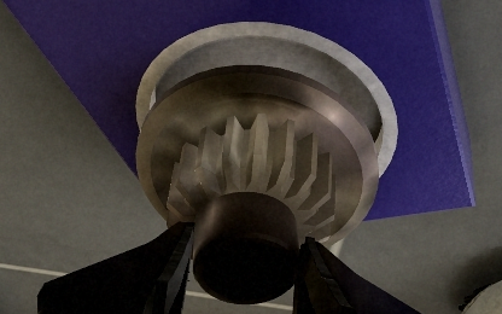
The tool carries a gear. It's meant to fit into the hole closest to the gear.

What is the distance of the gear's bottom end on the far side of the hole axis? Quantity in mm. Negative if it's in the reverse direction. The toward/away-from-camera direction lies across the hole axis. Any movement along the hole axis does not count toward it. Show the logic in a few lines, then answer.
Leading end at (256, 166), hole at (264, 133)
Gap along the axis ≈ 15.8 mm
Pushed straight in, it lands at (261, 131)
Its miss has a component of 1.6 px toward the camera
Scale that way ≈ 2.02 px/mm
Offset = 1.6 / 2.02 = 0.8 mm
=> -0.8
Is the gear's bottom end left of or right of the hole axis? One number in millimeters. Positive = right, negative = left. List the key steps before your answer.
Leading end at (256, 166), hole at (264, 133)
Gap along the axis ≈ 15.8 mm
Pushed straight in, it lands at (261, 131)
Its miss has a component of 2.7 px left
Scale that way ≈ 2.9 px/mm
Offset = 2.7 / 2.9 = 0.9 mm
=> -0.9
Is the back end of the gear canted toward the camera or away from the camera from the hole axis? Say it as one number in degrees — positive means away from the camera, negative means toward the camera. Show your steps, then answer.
If it were straight, the gear would be seen about 49° from end-on
It's seen about 42° from end-on
Its back end leans 49 - 42 = 7° toward the camera, so its leading end points away from the camera
=> -7
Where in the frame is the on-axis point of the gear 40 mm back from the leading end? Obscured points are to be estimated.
(246, 257)
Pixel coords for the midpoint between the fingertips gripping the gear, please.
(246, 247)
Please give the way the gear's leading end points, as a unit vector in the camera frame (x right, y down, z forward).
[0.11, -0.75, 0.66]
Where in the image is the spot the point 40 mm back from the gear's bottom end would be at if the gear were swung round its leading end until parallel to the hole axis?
(241, 266)
